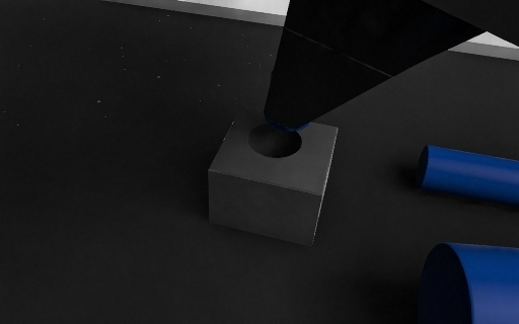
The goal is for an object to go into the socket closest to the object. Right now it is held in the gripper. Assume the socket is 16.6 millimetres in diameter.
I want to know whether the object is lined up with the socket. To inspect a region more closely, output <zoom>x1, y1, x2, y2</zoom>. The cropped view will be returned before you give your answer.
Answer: <zoom>210, 60, 340, 190</zoom>
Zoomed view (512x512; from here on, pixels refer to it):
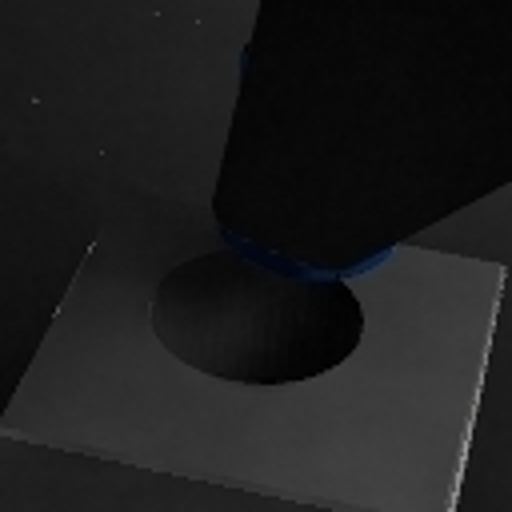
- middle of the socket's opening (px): [256, 314]
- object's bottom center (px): [307, 227]
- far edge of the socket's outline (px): [264, 249]
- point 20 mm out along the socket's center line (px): [278, 95]
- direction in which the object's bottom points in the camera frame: [-0.07, 0.75, 0.66]
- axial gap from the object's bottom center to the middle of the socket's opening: 4 mm
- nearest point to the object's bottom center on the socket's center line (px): [259, 277]
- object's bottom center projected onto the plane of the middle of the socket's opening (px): [303, 263]
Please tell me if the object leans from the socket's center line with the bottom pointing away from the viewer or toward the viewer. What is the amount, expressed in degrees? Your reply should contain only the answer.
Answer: toward, 0.2°
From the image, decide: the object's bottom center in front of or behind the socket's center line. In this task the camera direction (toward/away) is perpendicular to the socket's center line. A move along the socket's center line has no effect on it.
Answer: behind
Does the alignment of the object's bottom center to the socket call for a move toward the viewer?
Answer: yes
